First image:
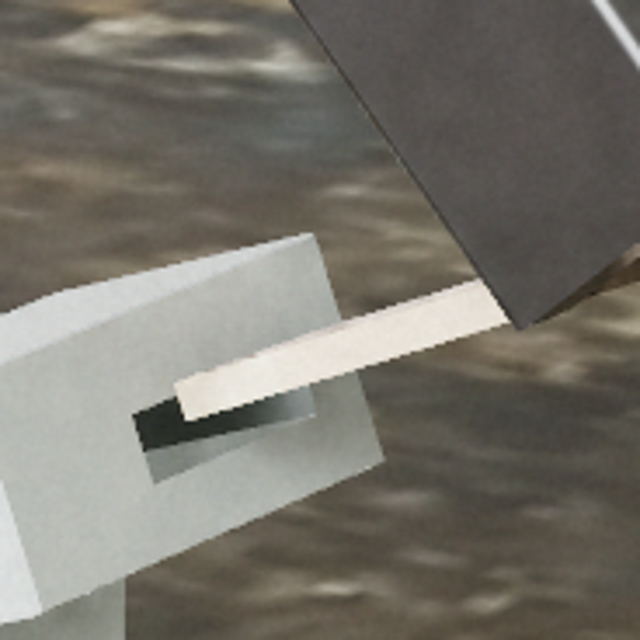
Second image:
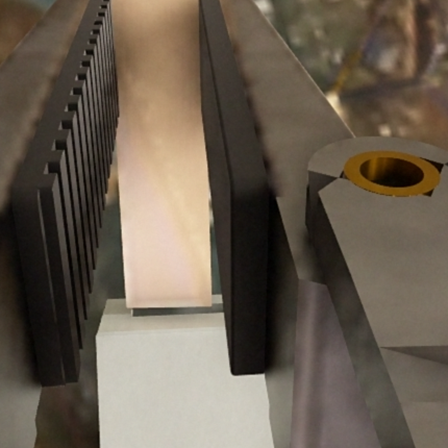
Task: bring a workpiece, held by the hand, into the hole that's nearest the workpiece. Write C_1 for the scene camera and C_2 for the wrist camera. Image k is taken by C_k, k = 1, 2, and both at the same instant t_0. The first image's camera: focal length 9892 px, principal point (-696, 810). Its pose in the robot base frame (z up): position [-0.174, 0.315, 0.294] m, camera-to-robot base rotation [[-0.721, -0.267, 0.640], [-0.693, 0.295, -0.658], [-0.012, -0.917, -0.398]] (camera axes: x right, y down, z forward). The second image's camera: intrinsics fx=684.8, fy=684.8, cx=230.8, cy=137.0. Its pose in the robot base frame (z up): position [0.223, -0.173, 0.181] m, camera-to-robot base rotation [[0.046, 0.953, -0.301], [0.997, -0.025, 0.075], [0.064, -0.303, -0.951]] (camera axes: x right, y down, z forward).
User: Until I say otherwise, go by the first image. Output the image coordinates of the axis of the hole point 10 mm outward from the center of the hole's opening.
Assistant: (333, 390)

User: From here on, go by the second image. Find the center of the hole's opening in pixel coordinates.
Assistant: (179, 309)

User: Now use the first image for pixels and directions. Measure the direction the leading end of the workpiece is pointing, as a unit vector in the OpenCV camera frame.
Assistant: [-0.64, 0.19, 0.74]

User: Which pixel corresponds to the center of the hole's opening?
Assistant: (225, 414)

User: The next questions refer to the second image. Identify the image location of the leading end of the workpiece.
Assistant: (169, 304)

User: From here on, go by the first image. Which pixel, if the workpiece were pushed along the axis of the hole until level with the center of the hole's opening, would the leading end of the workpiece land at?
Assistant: (233, 379)

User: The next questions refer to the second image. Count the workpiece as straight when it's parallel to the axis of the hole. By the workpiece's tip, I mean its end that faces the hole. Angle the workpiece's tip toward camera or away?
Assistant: toward

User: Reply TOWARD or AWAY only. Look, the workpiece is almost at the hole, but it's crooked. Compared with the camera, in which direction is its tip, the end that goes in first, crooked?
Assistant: AWAY

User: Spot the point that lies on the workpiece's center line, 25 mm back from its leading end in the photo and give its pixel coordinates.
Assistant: (164, 169)

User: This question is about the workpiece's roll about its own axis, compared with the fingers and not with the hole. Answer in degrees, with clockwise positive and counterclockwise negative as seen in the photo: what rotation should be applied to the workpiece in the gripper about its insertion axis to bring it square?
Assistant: -2°

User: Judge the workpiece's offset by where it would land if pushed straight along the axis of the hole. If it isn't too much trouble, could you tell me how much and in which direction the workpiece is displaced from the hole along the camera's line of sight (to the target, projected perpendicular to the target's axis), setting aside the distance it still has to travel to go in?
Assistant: 1.9 mm toward the camera

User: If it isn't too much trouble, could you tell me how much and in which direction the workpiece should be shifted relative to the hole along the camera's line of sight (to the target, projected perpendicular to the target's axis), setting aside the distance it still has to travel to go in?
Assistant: 1.9 mm away from the camera

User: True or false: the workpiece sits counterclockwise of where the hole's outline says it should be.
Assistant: False.

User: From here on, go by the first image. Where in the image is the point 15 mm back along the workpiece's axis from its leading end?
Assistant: (413, 325)

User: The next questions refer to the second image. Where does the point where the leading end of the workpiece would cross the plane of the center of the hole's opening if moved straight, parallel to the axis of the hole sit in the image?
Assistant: (169, 314)

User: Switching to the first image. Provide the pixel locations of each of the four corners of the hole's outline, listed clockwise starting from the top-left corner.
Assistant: (131, 414), (296, 344), (317, 414), (153, 485)

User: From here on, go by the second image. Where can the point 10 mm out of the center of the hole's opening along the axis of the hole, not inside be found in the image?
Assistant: (178, 256)

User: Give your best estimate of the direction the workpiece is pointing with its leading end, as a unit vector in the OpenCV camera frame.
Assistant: [0.02, 0.98, 0.17]

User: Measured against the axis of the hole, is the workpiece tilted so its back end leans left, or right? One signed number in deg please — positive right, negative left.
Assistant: -1

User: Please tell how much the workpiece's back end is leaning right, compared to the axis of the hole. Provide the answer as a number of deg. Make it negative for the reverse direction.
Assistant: -1

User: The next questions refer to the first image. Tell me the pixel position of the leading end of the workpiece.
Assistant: (251, 375)

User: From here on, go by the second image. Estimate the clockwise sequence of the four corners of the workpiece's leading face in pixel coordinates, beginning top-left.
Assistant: (128, 303), (211, 300), (211, 306), (126, 309)
